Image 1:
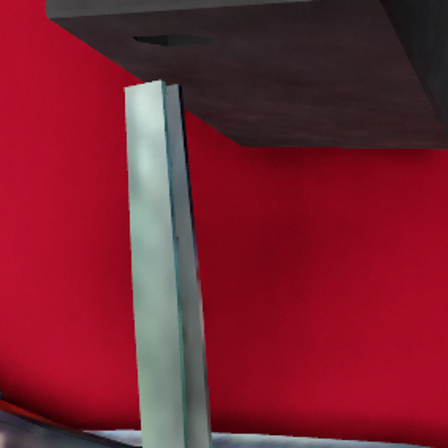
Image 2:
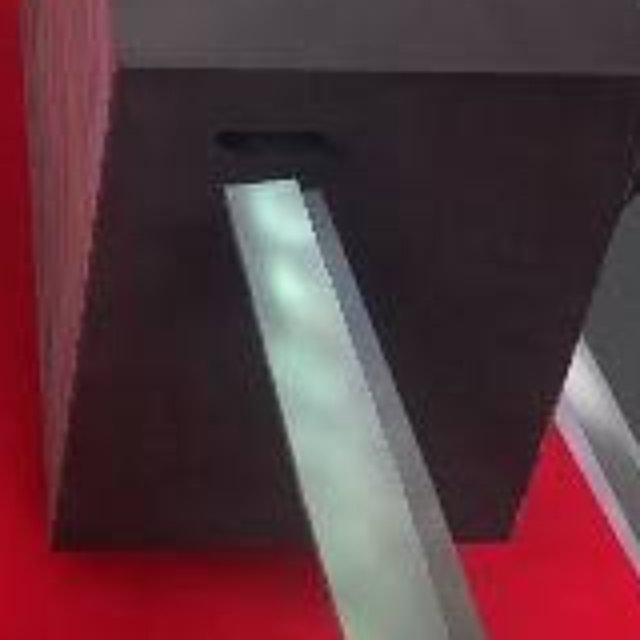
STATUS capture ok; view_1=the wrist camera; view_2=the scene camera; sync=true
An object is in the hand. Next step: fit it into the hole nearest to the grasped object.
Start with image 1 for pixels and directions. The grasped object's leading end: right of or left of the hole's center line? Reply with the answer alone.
Left
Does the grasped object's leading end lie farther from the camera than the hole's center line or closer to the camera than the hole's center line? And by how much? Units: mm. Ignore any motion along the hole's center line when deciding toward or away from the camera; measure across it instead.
Closer, 0.2 mm
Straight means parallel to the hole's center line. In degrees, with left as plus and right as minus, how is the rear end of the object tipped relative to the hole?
-9°
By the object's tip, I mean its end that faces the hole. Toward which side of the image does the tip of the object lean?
Left
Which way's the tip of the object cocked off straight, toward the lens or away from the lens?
Away
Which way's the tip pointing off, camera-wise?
Away from the camera.
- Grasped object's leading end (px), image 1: [152, 84]
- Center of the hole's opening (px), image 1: [175, 40]
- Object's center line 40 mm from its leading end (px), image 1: [174, 418]
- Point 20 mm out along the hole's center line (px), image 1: [159, 220]
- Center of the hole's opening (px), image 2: [286, 147]
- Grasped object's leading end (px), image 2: [270, 189]
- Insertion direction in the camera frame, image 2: [-0.13, -0.72, 0.68]
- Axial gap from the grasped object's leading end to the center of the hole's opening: 5.0 mm
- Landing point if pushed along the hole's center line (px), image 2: [263, 134]
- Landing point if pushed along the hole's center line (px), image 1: [156, 36]
